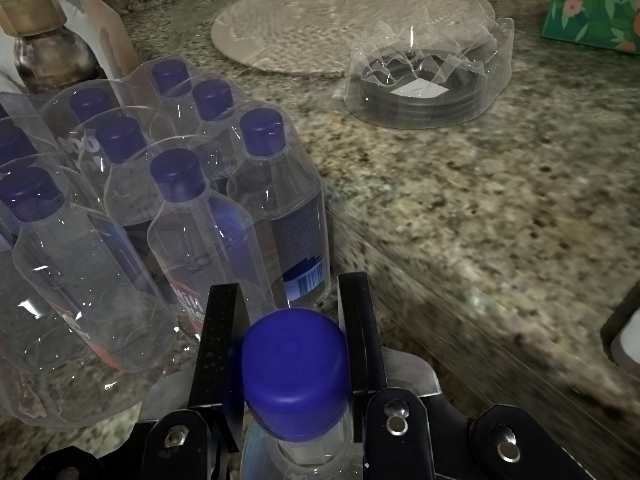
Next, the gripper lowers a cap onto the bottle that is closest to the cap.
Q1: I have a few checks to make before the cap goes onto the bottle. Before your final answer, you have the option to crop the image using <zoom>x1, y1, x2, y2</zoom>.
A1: <zoom>190, 260, 410, 480</zoom>
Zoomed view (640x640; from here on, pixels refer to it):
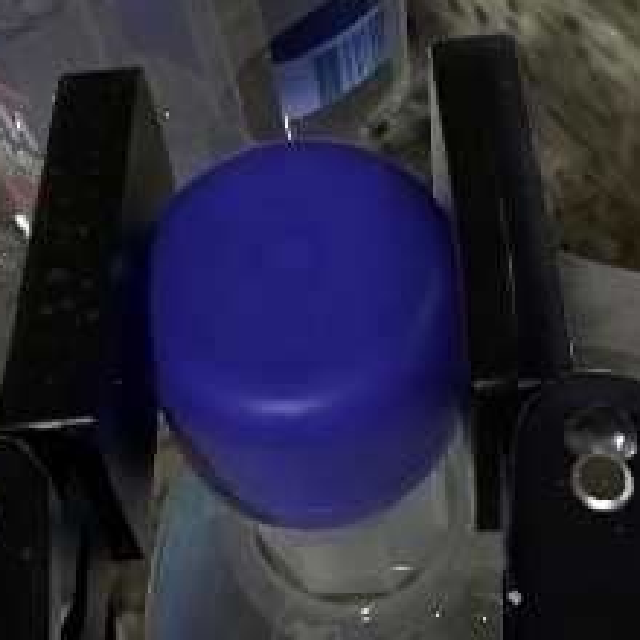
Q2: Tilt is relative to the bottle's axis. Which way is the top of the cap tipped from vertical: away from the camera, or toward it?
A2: away
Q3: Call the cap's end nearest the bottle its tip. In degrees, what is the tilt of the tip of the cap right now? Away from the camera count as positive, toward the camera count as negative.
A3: -3°
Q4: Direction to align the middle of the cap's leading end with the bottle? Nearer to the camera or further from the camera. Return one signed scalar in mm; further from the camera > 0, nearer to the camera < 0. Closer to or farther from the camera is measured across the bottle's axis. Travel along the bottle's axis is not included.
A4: 1.5
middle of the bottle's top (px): (338, 435)
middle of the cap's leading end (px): (318, 373)
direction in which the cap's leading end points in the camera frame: [0.08, 0.73, 0.68]
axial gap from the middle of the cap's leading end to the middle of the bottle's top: 19.7 mm
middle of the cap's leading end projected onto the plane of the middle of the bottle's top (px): (337, 449)
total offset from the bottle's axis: 1.6 mm
